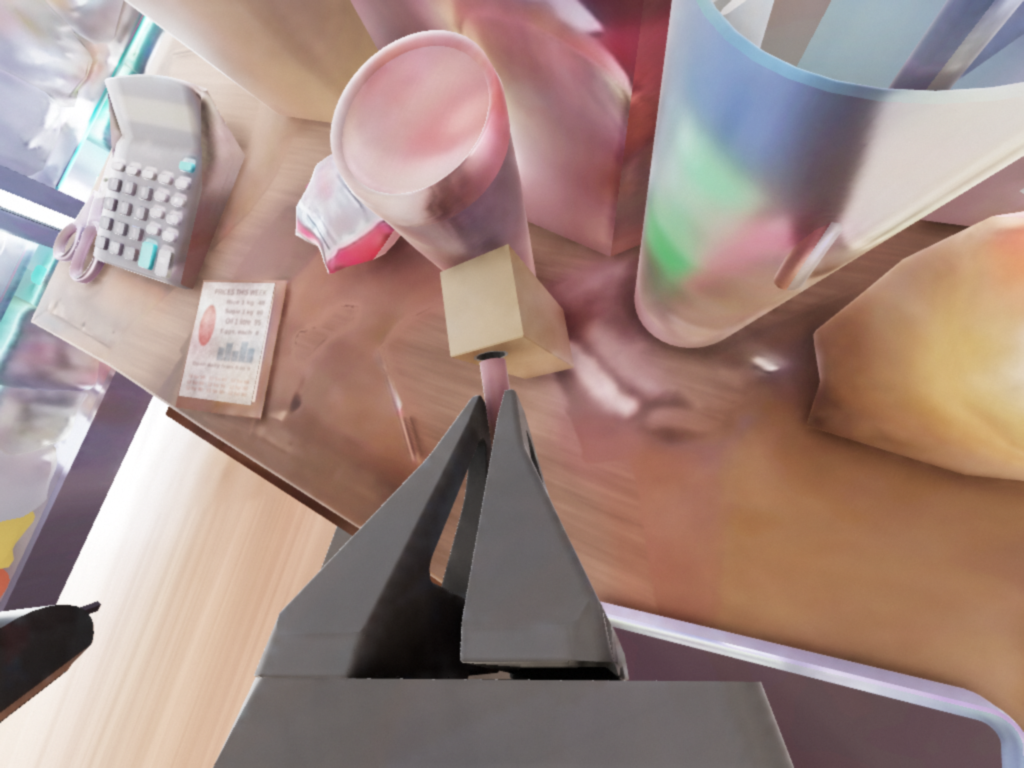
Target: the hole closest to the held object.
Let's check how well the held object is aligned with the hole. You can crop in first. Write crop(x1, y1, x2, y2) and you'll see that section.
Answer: crop(450, 300, 560, 410)
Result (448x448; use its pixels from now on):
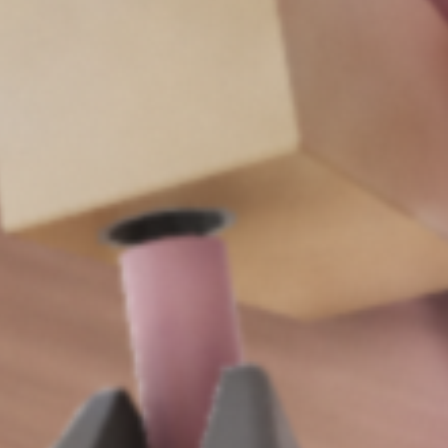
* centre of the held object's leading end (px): (173, 250)
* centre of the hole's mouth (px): (167, 228)
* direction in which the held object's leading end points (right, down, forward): [-0.15, -0.97, 0.16]
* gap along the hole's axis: 3.5 mm
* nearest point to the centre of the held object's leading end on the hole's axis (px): (172, 263)
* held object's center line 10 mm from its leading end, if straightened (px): (189, 356)

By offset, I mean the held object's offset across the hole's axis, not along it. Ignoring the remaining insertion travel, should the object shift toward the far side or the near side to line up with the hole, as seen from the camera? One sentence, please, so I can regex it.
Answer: It should shift toward the far side.

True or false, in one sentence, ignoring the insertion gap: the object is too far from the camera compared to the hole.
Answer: False, it is not too far from the camera.
